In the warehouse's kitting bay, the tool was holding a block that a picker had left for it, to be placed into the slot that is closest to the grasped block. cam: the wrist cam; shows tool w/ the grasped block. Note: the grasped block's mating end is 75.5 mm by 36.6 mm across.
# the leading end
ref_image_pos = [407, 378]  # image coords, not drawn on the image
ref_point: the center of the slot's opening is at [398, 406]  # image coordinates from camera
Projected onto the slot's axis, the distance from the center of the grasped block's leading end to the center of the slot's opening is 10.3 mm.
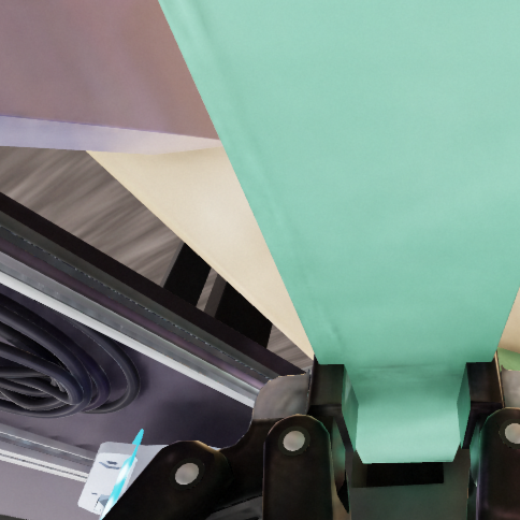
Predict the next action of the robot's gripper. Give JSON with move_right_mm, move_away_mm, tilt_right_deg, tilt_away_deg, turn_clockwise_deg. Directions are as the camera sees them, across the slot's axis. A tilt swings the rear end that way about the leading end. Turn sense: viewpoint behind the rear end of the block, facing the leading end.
{"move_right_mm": -6.5, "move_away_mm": -6.1, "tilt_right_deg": -4, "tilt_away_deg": 13, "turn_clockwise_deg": 0}

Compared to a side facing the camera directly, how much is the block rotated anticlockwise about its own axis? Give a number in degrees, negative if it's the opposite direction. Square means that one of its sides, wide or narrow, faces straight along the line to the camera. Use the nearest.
-1
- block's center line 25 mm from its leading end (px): [406, 349]
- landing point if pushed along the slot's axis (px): [409, 392]
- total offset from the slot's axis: 8.9 mm
